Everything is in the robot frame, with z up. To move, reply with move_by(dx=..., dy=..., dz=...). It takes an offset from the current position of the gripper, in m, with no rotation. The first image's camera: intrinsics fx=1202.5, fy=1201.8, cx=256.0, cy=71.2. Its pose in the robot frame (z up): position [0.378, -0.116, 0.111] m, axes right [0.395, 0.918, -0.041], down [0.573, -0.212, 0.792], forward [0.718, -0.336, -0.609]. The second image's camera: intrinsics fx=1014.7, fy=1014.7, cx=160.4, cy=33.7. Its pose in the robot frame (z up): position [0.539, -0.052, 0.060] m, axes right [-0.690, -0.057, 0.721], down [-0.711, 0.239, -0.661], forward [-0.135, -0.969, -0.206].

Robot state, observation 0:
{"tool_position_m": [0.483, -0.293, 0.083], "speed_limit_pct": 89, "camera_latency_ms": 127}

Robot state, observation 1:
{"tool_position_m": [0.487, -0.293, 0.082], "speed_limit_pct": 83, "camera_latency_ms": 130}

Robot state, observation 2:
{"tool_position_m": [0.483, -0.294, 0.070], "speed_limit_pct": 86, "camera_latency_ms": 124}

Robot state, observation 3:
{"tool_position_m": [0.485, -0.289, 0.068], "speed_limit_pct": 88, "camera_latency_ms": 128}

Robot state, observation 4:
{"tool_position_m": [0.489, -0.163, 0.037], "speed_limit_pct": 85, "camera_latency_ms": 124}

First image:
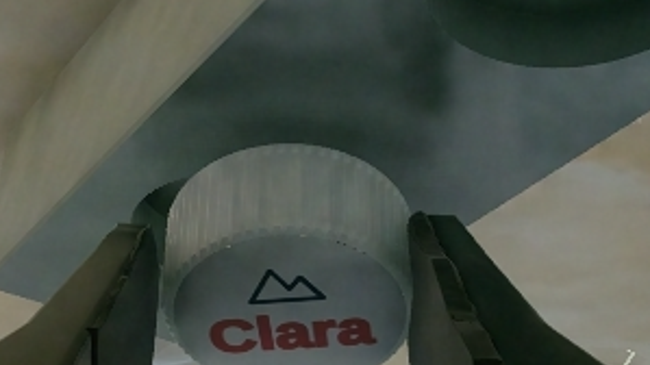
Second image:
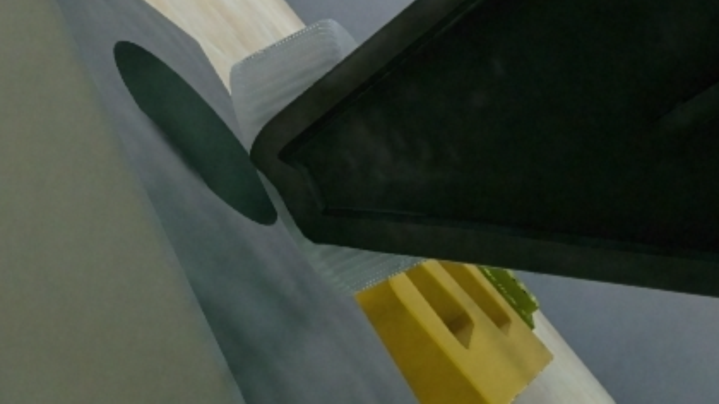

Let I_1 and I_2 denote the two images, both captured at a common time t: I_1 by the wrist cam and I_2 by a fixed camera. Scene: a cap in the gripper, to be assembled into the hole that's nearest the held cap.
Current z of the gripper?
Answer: 0.037 m

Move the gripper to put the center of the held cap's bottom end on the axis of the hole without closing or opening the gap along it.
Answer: move_by(dx=0.010, dy=-0.011, dz=0.000)

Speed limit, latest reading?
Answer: 85%

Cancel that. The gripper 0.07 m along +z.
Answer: move_by(dx=0.000, dy=0.000, dz=0.070)
